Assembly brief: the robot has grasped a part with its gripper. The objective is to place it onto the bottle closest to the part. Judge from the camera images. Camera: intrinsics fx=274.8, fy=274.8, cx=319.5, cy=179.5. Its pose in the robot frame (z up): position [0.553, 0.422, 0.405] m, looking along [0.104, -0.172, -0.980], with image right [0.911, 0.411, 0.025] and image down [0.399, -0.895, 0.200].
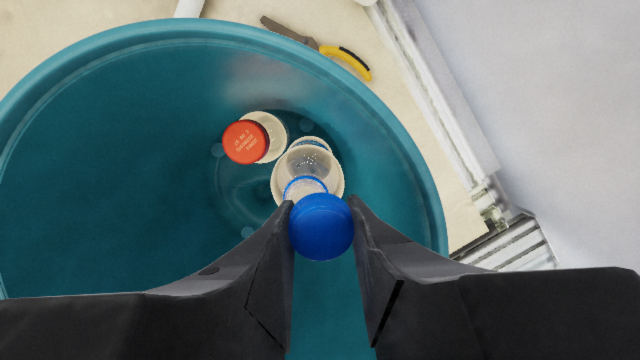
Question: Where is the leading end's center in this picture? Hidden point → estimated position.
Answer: (320, 221)

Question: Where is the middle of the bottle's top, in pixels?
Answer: (305, 204)

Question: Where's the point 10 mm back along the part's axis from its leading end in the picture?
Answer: (321, 231)

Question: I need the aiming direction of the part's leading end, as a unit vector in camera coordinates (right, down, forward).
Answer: [-0.02, -0.34, 0.94]

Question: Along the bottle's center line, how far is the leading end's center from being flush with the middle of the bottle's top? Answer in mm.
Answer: 35.8 mm

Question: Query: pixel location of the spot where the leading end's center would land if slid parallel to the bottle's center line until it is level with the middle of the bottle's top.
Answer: (319, 200)

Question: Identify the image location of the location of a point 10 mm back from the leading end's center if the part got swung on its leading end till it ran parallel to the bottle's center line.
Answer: (321, 228)

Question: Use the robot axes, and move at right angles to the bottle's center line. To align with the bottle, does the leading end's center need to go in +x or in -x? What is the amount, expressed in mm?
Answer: 6.8 mm -x

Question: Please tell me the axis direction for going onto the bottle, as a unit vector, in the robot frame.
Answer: [0.00, 0.00, -1.00]

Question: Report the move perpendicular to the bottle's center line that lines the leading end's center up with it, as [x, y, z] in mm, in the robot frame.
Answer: [-6.8, -5.3, 0.0]

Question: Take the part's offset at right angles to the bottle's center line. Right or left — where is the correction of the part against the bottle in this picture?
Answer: Left

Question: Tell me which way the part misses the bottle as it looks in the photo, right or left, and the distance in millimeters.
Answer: Right, 8.3 millimeters

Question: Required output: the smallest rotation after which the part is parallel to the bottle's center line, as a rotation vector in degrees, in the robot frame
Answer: [-7, -3, 0]

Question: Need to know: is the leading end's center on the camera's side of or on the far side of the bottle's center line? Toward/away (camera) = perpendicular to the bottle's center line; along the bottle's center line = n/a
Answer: camera's side

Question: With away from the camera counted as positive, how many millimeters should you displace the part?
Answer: 2.2 mm

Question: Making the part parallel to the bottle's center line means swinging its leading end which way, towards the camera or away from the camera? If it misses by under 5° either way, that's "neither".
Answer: away

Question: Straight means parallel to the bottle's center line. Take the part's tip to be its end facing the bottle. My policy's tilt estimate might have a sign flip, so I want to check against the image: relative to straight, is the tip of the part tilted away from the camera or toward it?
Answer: The tip is tilted toward the camera.
